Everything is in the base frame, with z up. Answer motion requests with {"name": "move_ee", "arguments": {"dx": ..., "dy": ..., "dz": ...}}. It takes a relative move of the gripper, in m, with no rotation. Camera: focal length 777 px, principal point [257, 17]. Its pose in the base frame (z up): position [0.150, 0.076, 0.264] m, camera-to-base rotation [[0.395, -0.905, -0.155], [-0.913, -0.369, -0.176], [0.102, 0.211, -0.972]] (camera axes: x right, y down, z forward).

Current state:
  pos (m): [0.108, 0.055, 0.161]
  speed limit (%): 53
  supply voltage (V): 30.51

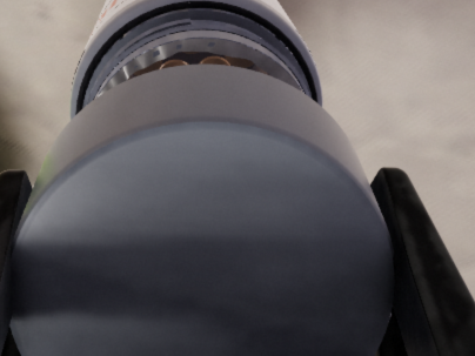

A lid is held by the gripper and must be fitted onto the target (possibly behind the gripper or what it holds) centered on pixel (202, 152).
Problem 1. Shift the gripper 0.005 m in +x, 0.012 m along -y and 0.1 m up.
{"name": "move_ee", "arguments": {"dx": 0.005, "dy": -0.012, "dz": 0.100}}

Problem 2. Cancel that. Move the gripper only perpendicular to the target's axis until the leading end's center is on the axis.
{"name": "move_ee", "arguments": {"dx": 0.002, "dy": 0.000, "dz": 0.000}}

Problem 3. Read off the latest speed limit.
53%
